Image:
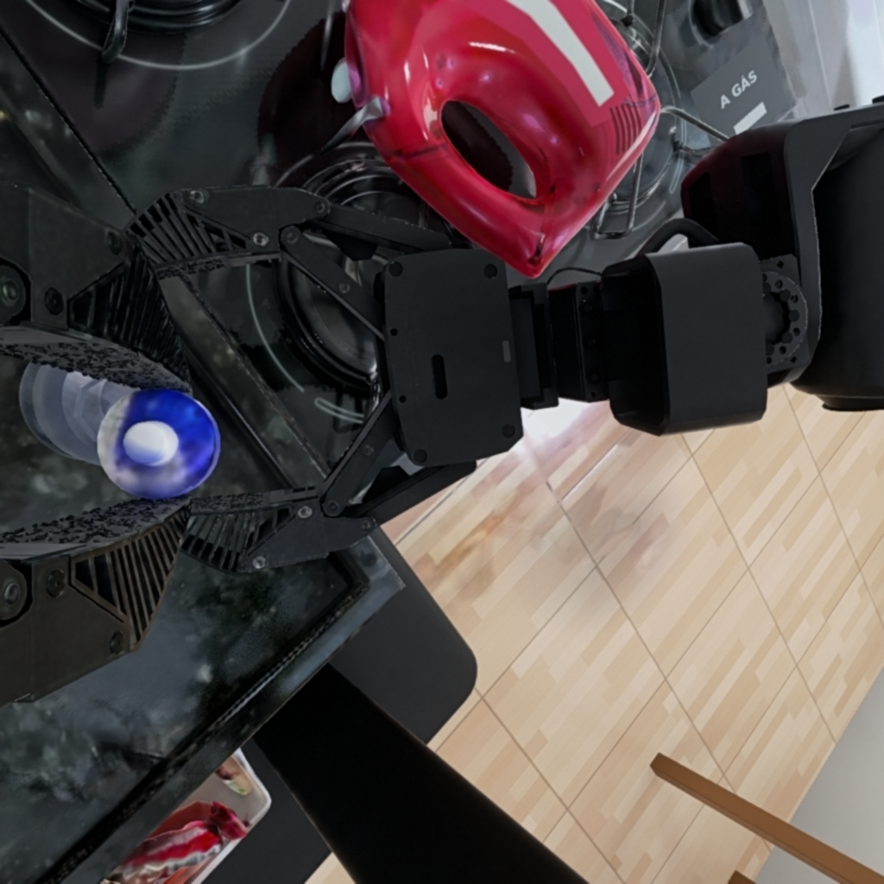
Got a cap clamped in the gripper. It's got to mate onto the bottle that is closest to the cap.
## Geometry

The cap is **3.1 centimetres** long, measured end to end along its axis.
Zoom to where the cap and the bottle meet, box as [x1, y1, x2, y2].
[0, 310, 270, 580]
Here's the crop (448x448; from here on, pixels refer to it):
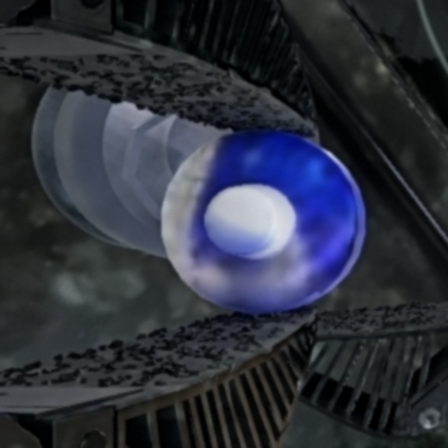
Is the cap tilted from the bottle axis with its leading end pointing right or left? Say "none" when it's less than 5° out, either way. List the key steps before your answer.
Leading end at (275, 222)
30 mm back along its center line: (241, 220)
If it were straight, that would be at (313, 234)
The difference has a component of 69.2 px left
At about 7.09 px/mm, that's 69.2 / 7.09 = 9.8 mm
Its rear end leans asin(9.8 / 30) = 19° that way, so its leading end points right
=> right
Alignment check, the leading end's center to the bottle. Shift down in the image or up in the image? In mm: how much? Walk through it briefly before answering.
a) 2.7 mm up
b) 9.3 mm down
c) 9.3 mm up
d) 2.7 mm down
Leading end at (275, 222), bottle at (197, 164)
Gap along the axis ≈ 32.7 mm
Pushed straight on, it lands at (243, 211)
Its miss has a component of 48.0 px down in the image
Scale that way ≈ 5.17 px/mm
Offset = 48.0 / 5.17 = 9.3 mm
=> c
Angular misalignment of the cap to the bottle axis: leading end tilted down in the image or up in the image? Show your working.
Leading end at (275, 222)
30 mm back along its center line: (241, 220)
If it were straight, that would be at (313, 234)
The difference has a component of 16.0 px up in the image
At about 6.71 px/mm, that's 16.0 / 6.71 = 2.4 mm
Its rear end leans asin(2.4 / 30) = 5° that way, so its leading end points down in the image
=> down
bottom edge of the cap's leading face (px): (276, 309)
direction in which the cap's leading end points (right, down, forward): [-0.21, 0.01, 0.98]
